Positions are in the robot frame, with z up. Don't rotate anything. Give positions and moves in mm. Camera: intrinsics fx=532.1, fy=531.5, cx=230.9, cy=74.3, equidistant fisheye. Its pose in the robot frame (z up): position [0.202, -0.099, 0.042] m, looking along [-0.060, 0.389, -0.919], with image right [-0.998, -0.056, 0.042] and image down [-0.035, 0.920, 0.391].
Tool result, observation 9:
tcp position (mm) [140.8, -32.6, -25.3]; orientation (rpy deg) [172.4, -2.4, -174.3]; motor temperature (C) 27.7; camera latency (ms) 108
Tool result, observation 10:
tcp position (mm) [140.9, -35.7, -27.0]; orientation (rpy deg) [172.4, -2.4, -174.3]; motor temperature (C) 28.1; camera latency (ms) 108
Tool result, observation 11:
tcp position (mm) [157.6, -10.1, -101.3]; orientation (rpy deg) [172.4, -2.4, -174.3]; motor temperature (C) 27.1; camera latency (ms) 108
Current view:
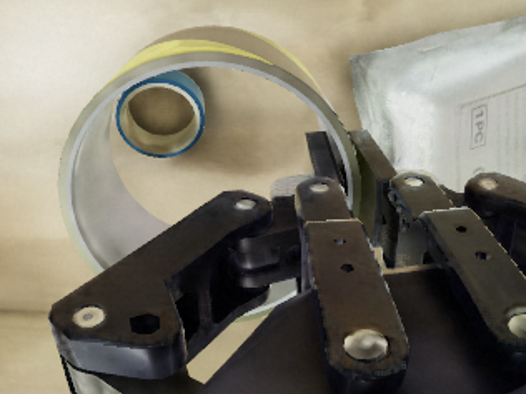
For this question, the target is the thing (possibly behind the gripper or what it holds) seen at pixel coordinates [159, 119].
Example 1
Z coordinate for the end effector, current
-101.3
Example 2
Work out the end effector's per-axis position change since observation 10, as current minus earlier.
[16.7, 25.6, -74.3]
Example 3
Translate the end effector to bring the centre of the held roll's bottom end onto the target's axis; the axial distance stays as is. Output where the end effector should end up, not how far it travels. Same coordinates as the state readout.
[178.4, -13.4, -101.3]
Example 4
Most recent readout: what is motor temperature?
27.1 C
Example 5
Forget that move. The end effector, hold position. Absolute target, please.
[157.6, -10.1, -101.3]
